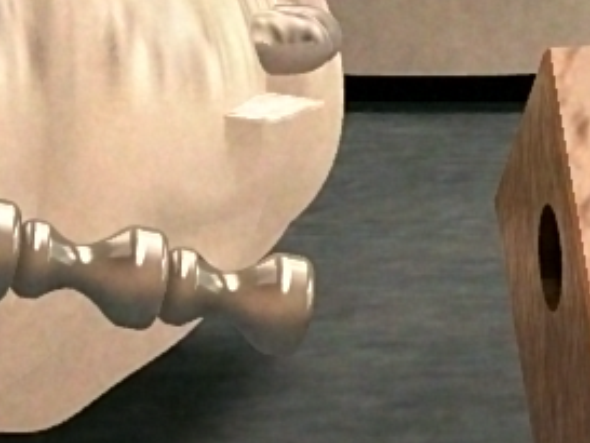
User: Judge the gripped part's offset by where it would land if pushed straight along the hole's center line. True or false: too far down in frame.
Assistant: True
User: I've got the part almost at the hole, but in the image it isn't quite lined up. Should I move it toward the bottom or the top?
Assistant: top
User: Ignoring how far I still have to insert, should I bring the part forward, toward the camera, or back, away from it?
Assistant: I should bring it forward.
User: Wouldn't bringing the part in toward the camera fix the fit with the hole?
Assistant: Yes
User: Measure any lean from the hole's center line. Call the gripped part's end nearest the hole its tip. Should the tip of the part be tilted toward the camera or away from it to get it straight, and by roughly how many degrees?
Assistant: Toward the camera, 4°
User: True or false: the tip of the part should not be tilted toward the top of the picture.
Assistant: False
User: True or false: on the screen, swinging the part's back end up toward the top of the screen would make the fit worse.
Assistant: True
